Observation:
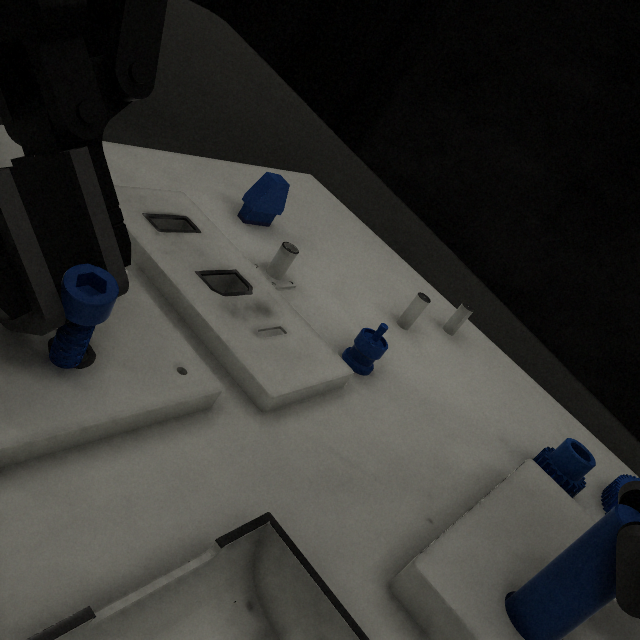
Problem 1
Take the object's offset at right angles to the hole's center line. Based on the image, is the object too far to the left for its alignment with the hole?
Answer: Yes
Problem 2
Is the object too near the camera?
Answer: Yes
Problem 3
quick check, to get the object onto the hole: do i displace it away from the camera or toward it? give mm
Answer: away from the camera, 4.6 mm
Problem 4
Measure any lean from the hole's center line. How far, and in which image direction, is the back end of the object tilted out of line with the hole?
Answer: 3° to the left
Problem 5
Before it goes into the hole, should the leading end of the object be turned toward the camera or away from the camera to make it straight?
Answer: toward
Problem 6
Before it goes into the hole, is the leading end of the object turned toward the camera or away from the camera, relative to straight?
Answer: away
